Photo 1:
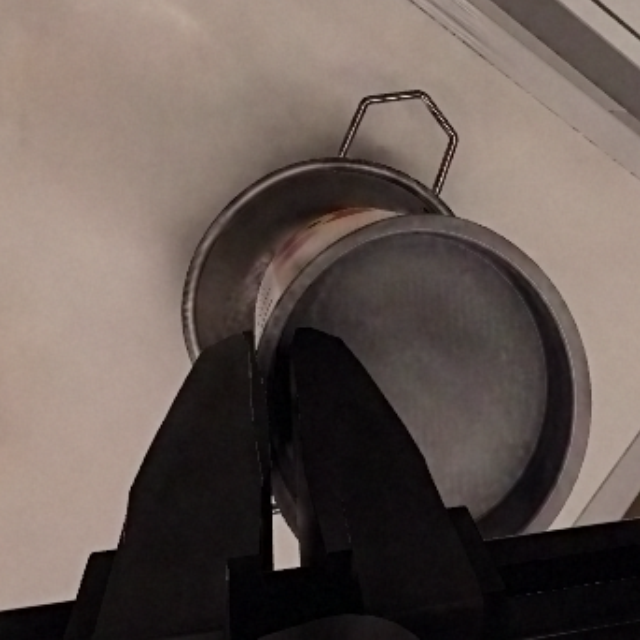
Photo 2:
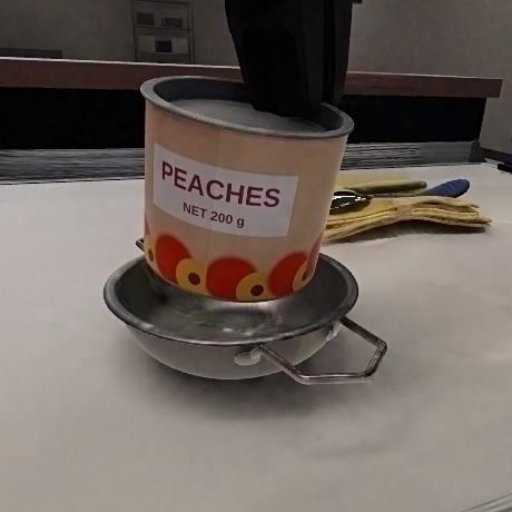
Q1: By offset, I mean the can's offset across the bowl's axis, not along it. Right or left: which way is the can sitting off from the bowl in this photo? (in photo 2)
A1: left

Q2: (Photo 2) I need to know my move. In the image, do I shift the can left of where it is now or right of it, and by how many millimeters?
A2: Right of it, 0.9 mm

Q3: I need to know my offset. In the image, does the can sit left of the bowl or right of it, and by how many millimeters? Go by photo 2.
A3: Left of it, 0.9 mm

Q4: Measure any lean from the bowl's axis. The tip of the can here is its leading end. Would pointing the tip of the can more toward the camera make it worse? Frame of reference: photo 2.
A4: No

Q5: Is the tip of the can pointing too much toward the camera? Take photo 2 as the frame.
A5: No

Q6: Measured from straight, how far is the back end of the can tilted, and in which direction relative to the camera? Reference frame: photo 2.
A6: 9°, toward the camera

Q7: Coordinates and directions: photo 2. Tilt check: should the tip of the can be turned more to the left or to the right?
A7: right

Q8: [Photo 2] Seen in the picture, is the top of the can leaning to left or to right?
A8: right

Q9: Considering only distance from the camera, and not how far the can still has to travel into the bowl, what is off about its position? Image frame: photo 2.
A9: It is too close to the camera
